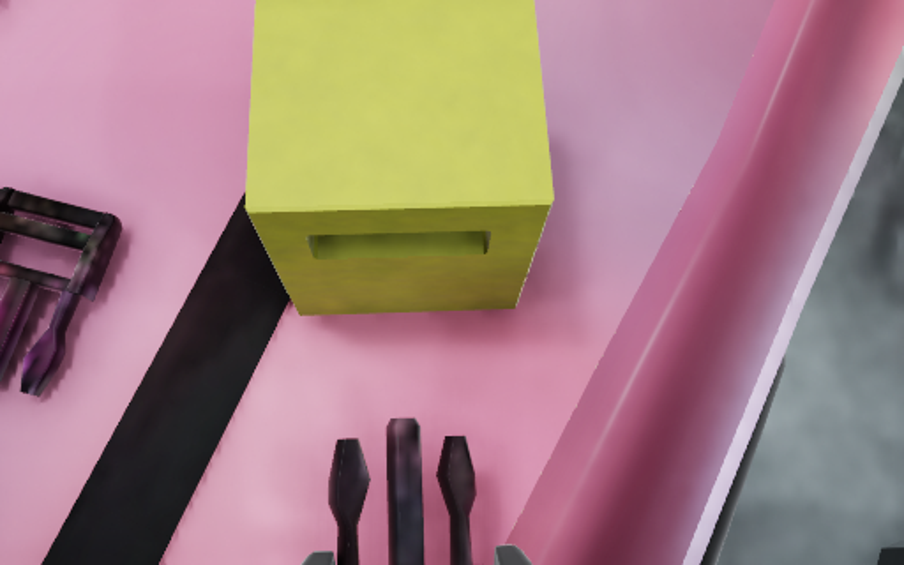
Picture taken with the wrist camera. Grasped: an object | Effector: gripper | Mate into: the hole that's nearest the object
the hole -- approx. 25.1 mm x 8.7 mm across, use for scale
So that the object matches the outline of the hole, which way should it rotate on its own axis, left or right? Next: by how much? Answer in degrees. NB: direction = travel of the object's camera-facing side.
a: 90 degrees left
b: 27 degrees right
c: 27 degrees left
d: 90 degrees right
c
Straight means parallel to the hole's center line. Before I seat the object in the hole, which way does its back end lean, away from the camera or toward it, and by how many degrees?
Away from the camera, by 7 degrees.
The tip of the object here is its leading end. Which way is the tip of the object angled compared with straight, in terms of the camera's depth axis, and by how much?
Toward the camera, 7°
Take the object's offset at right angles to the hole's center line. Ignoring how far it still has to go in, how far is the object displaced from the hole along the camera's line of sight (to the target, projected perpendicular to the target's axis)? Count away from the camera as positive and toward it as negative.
+7.7 mm
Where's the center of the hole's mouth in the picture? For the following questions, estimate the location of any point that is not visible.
[400, 245]
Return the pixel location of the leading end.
[403, 418]
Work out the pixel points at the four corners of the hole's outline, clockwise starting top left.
[305, 235], [491, 230], [487, 254], [314, 259]
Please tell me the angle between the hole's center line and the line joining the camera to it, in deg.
67
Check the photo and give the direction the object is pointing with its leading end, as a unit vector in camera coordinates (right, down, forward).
[-0.04, -0.98, 0.22]
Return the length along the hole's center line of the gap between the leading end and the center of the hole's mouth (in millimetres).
22.8
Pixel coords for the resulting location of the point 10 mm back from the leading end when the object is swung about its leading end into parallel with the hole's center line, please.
[404, 492]
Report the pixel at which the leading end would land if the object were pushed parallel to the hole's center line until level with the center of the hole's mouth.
[399, 265]
